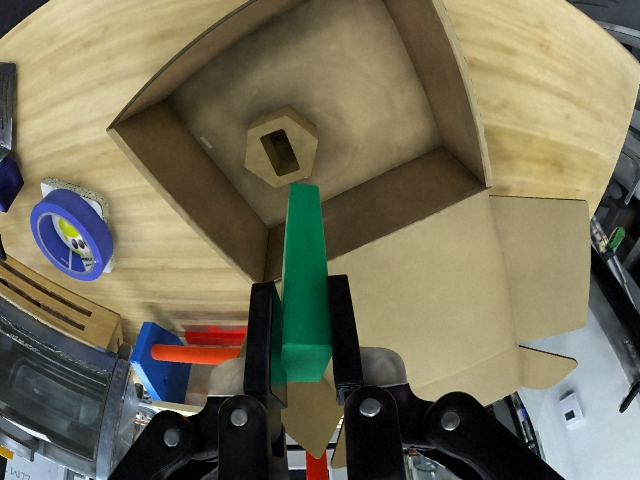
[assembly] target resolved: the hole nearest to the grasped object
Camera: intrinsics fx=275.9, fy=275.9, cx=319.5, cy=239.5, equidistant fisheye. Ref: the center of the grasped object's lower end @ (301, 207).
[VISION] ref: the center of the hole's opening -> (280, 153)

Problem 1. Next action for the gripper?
Turn the grasped object 28° counterclockwise, as seen from its tail end. Move the grasped object 14.5 mm left and 16.8 mm toward the camera. Then guide it straight in.

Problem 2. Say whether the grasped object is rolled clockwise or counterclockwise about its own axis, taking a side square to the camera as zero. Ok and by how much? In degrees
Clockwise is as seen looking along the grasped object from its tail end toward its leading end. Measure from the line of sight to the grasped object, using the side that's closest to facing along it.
clockwise, 7°

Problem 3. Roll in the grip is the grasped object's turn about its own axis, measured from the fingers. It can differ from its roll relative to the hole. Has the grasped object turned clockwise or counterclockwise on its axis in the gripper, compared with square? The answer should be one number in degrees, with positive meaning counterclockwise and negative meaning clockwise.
-15

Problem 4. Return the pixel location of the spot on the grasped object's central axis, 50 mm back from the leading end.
(301, 274)

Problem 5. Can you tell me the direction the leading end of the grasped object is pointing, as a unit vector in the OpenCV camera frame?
[-0.05, -0.64, 0.77]

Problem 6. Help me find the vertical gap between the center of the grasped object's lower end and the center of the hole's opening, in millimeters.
33.5 mm

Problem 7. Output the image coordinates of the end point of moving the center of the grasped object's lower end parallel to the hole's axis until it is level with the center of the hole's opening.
(301, 179)

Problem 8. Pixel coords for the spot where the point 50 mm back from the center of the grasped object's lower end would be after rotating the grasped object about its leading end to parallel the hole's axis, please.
(302, 274)
